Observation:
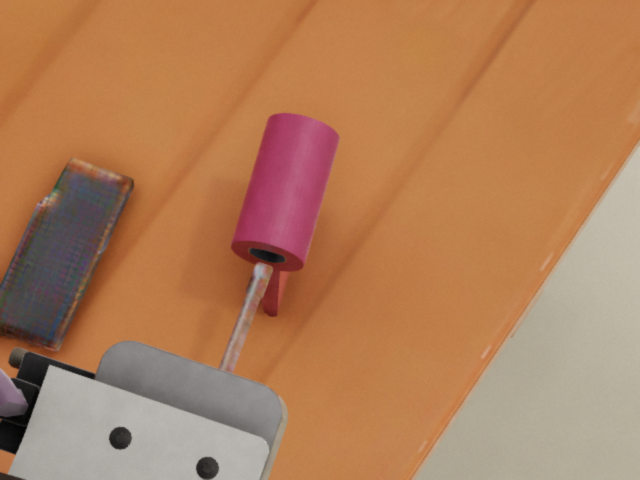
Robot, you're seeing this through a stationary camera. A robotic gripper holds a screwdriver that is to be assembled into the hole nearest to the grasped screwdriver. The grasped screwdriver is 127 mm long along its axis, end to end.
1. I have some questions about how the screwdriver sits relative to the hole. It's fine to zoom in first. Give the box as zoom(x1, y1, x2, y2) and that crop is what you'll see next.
zoom(220, 220, 340, 340)
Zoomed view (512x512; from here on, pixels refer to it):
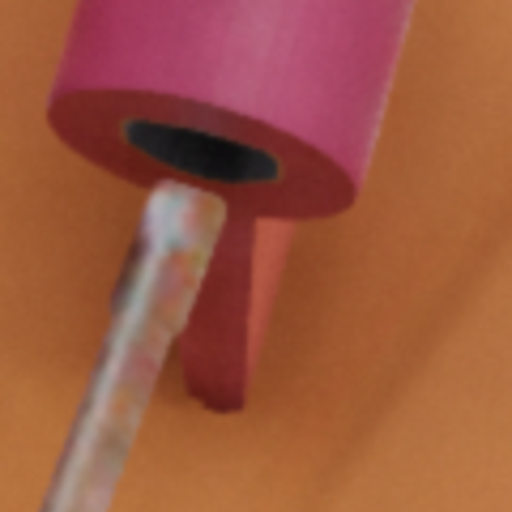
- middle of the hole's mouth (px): (201, 155)
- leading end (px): (192, 190)
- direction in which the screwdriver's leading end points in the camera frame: [0.33, -0.89, 0.33]
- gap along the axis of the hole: 1.4 mm
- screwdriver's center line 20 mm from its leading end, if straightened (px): (112, 468)
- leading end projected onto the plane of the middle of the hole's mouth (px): (198, 171)

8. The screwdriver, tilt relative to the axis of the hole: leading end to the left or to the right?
right

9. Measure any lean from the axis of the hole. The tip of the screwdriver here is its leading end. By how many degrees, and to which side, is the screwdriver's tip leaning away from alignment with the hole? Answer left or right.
4.3 degrees, right

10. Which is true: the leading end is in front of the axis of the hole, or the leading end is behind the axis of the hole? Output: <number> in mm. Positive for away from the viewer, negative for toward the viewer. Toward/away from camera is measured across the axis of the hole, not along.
3.5

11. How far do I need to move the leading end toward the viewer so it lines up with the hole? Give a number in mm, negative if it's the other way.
3.5
